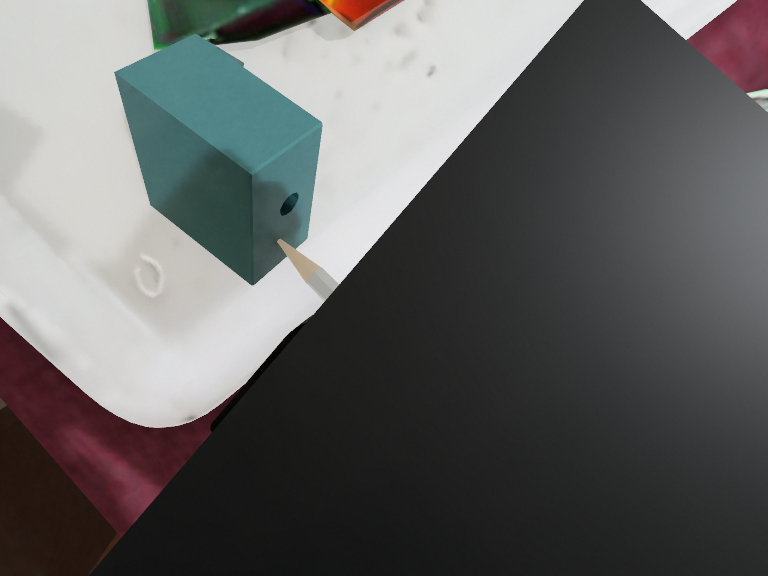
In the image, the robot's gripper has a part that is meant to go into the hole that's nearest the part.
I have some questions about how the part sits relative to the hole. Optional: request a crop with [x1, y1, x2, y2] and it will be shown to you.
[210, 130, 370, 290]
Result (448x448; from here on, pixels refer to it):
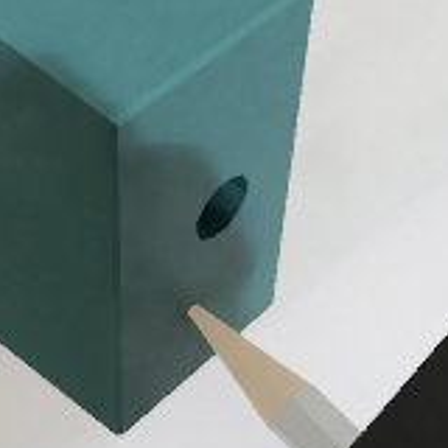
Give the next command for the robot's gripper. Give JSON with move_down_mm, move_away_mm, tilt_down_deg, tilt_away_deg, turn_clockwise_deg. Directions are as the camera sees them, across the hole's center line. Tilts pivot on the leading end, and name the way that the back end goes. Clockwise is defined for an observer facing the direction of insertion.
{"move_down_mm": -9.2, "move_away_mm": -8.4, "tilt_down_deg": -7, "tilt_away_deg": 0, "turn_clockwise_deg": 0}
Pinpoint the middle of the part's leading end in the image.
(193, 309)
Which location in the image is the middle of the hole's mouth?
(222, 207)
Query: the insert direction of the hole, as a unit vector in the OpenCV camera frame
[-0.79, -0.59, 0.17]
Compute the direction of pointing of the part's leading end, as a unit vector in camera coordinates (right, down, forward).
[-0.71, -0.68, 0.17]
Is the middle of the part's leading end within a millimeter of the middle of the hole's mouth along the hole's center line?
Yes
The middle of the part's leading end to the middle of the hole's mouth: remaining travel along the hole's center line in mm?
0.2 mm
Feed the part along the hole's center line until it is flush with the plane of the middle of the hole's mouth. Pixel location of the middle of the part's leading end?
(191, 308)
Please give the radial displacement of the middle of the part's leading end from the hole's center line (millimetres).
12.4 mm
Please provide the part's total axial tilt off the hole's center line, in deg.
7°
